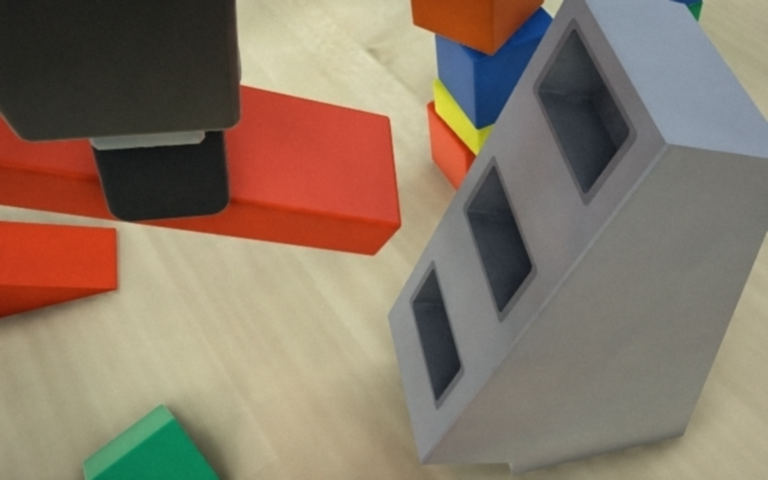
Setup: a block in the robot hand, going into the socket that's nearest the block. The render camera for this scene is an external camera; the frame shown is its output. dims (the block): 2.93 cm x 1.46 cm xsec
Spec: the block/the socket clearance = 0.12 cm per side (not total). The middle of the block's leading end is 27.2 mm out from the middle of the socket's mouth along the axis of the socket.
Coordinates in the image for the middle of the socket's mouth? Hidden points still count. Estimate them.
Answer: (496,237)
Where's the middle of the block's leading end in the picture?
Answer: (383,186)
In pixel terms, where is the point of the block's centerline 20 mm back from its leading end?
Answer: (299,171)
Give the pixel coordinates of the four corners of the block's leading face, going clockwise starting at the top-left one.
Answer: (391,114), (403,227), (375,258), (365,150)
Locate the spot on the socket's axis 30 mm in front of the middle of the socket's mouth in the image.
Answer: (375,226)
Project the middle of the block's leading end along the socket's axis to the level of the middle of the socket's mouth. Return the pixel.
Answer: (489,197)
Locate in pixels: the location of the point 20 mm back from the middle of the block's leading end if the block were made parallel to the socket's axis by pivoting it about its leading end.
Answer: (297,176)
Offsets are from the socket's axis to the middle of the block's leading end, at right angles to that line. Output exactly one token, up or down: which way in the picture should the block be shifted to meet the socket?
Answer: down
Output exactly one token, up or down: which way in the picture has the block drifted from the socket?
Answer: up
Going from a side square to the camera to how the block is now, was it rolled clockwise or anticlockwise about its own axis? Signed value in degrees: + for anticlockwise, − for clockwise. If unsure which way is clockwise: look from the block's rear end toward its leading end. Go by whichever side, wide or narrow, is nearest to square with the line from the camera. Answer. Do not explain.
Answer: 35
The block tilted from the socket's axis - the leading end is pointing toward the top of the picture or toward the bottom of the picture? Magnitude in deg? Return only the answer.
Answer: 3 degrees down
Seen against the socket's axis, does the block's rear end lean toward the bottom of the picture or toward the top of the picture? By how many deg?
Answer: 3 degrees up
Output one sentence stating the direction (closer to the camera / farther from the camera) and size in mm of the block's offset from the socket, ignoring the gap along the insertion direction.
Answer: The block is 5 mm farther from the camera.
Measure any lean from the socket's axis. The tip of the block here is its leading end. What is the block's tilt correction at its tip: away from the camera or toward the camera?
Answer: The tip needs 3° toward the camera.
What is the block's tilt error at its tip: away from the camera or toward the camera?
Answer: The tip is off by 3° away from the camera.
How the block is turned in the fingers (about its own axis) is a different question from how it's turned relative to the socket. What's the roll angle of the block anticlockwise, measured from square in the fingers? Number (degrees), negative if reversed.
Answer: -12
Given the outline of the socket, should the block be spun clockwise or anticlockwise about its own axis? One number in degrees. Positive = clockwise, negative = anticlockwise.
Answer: -12
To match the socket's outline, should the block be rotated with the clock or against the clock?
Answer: against
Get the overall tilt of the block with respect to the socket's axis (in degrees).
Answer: 4
